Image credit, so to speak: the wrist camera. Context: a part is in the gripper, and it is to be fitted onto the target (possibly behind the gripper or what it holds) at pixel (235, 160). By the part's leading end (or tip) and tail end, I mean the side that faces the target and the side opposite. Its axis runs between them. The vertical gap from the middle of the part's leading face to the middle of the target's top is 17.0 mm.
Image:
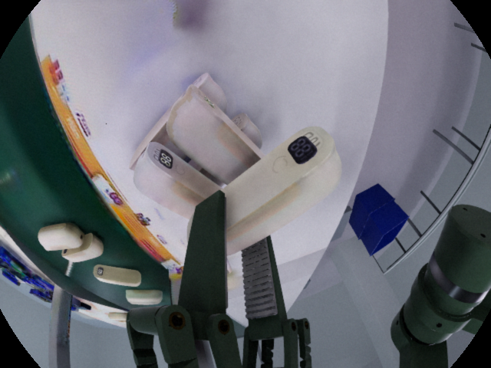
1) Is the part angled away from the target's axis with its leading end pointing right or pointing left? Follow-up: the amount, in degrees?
3.2° right
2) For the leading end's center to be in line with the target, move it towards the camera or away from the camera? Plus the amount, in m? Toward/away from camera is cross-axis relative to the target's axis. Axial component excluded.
0.0122 m towards
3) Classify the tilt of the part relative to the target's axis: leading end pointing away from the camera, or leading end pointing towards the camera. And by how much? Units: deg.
1.1° away
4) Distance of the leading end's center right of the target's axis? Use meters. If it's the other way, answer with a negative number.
0.0066
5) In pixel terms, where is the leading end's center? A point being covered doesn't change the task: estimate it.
[255, 183]
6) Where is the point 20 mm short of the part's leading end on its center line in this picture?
[262, 204]
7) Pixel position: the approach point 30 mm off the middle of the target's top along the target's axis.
[246, 188]
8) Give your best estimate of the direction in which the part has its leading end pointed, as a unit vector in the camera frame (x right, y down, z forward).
[-0.19, -0.65, 0.74]
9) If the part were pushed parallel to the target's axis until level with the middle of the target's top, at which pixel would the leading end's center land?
[248, 169]
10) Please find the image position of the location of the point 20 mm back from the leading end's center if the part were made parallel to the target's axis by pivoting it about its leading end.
[264, 204]
